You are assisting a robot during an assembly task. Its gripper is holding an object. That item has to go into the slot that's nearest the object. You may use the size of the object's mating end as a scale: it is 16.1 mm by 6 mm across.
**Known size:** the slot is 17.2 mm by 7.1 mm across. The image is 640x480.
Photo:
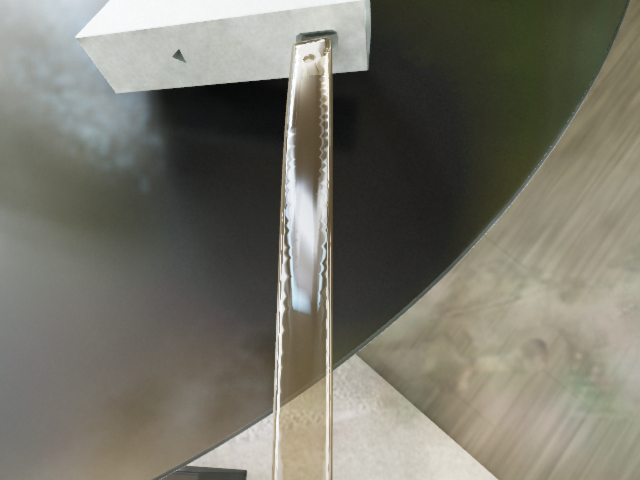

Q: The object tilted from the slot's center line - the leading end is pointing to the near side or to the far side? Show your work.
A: If it were straight, the object would be seen about 29° from end-on
It's seen about 32° from end-on
Its rear end leans 32 - 29 = 3° to the far side, so its leading end points to the near side
So: near side
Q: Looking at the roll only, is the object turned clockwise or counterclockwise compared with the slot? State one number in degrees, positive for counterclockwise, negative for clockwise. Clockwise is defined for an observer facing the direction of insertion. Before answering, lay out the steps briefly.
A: Across its leading end, its midline runs from [293, 47] to [331, 40]
Matched to the slot, that would run from [292, 47] to [331, 41]
So it's rolled about 2° counterclockwise
So: 2
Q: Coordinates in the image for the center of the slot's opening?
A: [317, 40]
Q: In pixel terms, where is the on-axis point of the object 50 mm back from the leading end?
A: [309, 137]
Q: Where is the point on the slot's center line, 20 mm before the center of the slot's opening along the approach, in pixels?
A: [310, 69]
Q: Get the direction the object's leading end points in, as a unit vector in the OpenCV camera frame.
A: [0.01, -0.88, 0.47]
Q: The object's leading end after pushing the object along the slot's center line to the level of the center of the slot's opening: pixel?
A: [312, 41]
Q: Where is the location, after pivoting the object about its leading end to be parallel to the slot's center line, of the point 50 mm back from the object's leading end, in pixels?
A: [292, 128]
